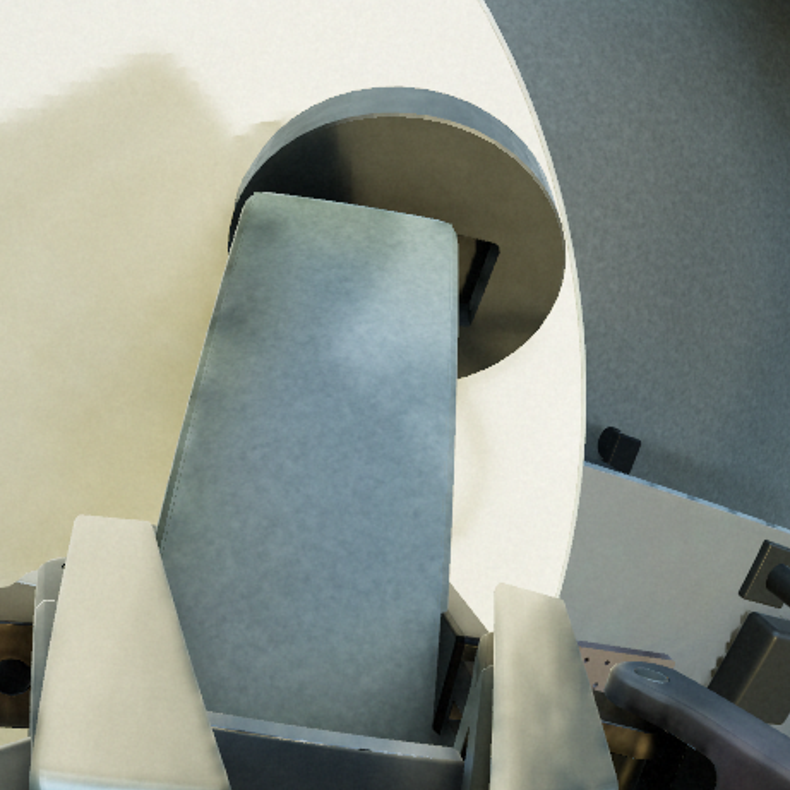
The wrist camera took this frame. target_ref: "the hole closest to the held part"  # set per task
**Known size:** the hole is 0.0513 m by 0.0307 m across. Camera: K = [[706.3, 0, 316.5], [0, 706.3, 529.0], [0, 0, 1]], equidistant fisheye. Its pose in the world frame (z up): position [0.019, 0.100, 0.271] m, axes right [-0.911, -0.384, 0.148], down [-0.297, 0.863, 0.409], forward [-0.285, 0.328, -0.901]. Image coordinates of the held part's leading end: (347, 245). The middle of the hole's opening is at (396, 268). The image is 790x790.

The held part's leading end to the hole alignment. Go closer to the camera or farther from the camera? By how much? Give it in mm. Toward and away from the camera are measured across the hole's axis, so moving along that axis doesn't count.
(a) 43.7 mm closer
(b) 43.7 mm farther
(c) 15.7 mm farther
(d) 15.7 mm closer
c
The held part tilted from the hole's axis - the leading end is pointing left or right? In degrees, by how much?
1° right
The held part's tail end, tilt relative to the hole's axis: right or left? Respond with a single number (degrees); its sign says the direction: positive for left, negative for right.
1
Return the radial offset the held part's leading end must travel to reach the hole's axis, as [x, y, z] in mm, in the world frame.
[-18.2, 7.6, -5.4]
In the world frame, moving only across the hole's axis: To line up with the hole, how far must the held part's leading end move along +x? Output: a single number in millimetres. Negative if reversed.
-18.2
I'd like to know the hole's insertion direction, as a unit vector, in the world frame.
[0.00, -0.58, -0.82]
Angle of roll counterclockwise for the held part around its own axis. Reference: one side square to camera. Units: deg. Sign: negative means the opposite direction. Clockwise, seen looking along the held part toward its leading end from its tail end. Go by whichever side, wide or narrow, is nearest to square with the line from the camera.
-2
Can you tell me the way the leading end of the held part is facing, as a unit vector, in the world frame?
[0.04, -0.69, -0.73]
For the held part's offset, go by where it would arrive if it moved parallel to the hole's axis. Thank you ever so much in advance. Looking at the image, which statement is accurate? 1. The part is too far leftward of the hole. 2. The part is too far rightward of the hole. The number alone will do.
1
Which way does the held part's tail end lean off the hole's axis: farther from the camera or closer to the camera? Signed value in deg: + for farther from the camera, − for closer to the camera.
8
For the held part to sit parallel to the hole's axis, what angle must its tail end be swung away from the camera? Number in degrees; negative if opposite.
-8
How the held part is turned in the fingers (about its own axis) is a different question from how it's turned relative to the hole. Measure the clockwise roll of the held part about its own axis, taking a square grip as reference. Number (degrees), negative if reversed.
-3
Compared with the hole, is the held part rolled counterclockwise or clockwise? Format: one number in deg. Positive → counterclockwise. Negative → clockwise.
1
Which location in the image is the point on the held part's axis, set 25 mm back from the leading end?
(336, 318)
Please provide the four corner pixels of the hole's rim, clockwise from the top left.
(311, 205), (502, 245), (469, 328), (297, 294)
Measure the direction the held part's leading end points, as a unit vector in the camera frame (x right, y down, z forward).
[0.12, -0.90, 0.42]
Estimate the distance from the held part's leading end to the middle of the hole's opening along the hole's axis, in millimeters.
13.8
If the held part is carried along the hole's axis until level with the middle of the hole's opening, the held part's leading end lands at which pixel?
(351, 217)
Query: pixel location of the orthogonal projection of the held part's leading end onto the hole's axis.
(395, 298)
